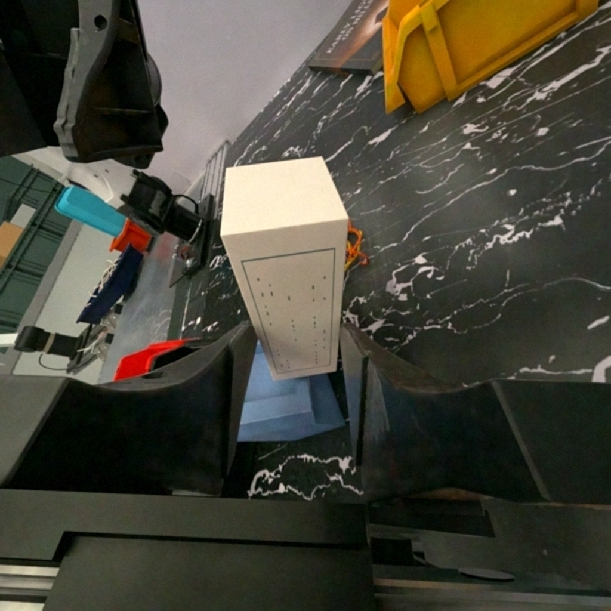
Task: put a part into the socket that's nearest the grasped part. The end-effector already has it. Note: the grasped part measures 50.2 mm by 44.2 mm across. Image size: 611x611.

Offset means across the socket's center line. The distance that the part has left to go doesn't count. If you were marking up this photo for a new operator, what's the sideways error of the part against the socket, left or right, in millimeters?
Right, 31.8 mm
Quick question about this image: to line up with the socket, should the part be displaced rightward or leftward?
It should be displaced leftward.
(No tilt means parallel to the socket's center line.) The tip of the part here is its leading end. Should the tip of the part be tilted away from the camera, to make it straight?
No
